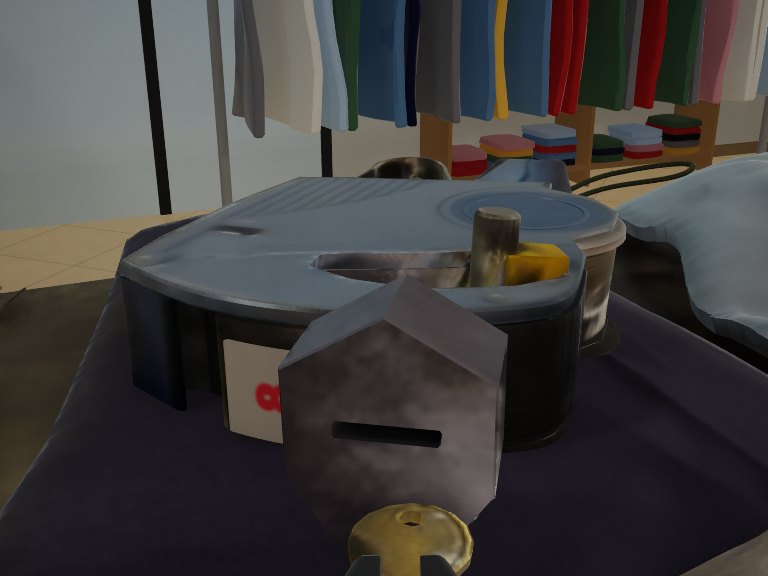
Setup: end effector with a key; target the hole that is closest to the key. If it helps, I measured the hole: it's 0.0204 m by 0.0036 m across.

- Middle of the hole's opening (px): (385, 434)
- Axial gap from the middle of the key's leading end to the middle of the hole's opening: 0.0174 m
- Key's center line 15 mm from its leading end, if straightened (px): (391, 568)
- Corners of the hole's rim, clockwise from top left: (330, 420), (442, 430), (441, 448), (331, 437)
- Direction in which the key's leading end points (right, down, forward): [0.05, -0.36, 0.93]
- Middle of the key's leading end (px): (409, 507)
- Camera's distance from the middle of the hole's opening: 15.2 cm

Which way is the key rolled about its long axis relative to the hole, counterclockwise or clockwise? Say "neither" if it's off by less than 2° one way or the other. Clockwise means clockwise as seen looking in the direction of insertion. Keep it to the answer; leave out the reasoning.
neither

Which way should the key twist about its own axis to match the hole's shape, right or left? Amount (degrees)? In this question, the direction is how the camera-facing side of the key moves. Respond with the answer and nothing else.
Right, 1°

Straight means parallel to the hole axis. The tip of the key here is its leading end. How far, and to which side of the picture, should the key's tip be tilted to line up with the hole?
9° to the right

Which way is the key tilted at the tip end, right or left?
Left
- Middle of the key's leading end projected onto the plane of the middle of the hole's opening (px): (426, 450)
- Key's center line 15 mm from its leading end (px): (408, 570)
